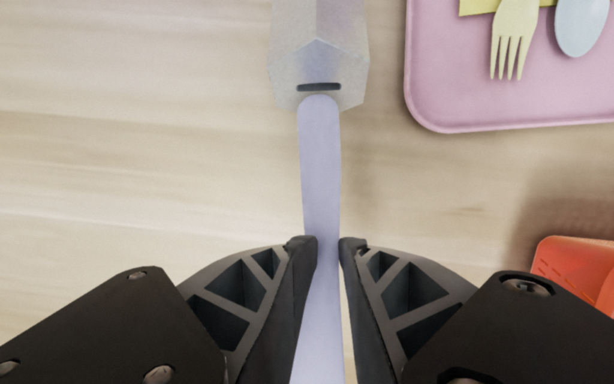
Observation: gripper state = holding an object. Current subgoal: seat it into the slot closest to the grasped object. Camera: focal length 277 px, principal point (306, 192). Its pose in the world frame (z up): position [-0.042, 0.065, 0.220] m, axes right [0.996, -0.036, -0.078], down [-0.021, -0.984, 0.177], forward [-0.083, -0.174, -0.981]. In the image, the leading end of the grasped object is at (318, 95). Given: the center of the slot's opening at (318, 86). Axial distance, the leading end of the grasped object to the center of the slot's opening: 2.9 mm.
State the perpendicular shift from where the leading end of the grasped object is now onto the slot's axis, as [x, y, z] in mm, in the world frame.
[0.3, 1.4, 2.1]
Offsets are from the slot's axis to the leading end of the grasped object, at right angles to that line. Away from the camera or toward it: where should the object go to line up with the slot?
Toward it
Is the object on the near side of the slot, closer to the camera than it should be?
No
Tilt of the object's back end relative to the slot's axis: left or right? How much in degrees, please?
0°
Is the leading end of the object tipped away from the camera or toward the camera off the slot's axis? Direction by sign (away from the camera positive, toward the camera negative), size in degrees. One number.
0
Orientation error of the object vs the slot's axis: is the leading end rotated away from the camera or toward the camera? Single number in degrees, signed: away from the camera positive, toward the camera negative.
0
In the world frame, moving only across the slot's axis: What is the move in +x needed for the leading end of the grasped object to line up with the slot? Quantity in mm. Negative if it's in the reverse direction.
0.3
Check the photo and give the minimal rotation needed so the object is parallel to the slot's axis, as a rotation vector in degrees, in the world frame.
[0, 0, 0]
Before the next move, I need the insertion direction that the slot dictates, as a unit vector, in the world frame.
[0.00, 0.84, -0.55]
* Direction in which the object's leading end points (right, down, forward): [0.01, -0.92, 0.39]
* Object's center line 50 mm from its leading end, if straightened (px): (318, 188)
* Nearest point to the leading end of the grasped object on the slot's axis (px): (318, 91)
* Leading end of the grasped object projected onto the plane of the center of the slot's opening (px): (318, 90)
